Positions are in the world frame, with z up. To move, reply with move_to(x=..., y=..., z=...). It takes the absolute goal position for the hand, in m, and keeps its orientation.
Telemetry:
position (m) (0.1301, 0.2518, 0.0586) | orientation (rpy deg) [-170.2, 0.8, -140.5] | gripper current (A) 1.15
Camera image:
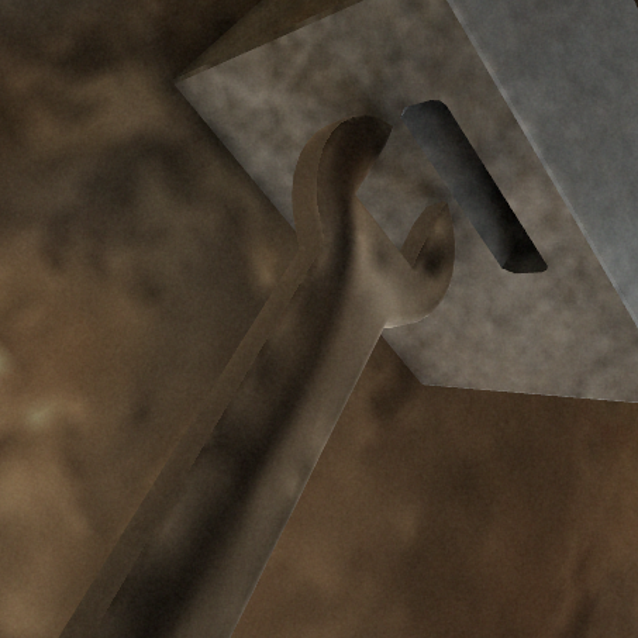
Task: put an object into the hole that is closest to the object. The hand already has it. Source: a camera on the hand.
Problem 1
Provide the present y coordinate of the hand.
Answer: 0.2518
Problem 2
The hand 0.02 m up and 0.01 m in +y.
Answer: move_to(x=0.1301, y=0.2618, z=0.0786)
